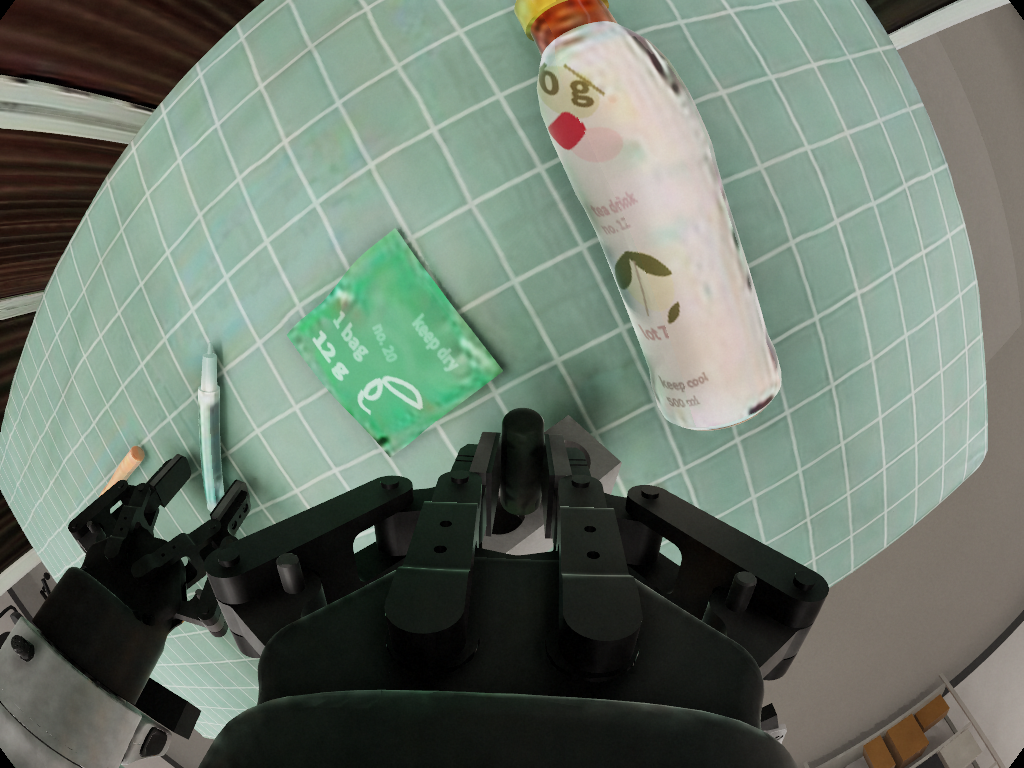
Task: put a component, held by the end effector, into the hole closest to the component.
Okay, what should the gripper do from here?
Swing the component's rear end 3° left and 12° to the near side, pivoting on its leading end. Shift the component 8.9 mm left. Then push it straight in.
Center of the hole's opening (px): (499, 509)
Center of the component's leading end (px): (520, 499)
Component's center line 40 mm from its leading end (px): (522, 424)
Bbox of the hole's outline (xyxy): [472, 486, 526, 534]
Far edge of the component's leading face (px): (518, 483)
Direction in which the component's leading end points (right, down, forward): [0.00, 0.80, 0.60]
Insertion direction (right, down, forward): [0.03, 0.66, 0.75]
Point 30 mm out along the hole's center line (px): (494, 473)
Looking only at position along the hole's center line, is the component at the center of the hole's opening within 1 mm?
No
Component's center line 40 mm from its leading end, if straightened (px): (519, 443)
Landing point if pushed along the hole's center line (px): (520, 505)
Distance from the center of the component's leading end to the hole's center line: 9.0 mm
